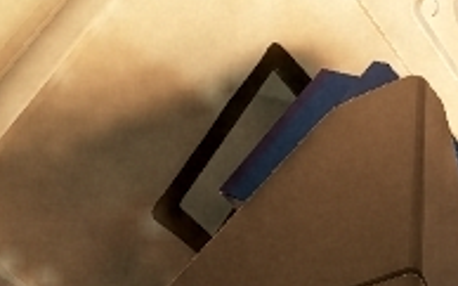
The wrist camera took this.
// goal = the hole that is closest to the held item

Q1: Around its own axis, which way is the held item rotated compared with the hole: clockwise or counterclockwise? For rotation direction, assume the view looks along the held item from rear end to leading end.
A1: Clockwise
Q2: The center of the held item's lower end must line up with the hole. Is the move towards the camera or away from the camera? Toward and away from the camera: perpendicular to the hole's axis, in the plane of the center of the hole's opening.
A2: Towards
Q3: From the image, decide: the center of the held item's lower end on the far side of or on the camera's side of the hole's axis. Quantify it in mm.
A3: 1.7 mm to the far side
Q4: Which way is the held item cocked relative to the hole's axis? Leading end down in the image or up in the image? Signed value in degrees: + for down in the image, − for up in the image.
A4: -3
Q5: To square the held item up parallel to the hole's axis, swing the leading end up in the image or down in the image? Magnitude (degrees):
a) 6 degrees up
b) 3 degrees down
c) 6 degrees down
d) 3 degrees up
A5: b
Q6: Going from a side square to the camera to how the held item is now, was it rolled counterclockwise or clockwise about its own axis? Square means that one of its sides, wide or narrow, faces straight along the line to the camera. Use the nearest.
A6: Clockwise
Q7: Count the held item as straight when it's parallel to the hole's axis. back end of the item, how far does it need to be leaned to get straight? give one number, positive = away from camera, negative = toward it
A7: +8°
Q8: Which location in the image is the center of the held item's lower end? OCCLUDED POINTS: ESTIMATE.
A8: [288, 146]
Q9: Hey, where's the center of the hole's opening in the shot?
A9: [246, 152]
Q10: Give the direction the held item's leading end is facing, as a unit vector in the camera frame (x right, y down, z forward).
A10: [-0.62, -0.12, 0.78]
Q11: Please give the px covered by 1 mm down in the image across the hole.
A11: 8.9
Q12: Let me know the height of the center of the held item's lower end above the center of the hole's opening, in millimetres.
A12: 4.6
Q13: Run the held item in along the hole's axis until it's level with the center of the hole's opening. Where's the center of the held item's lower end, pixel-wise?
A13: [262, 139]
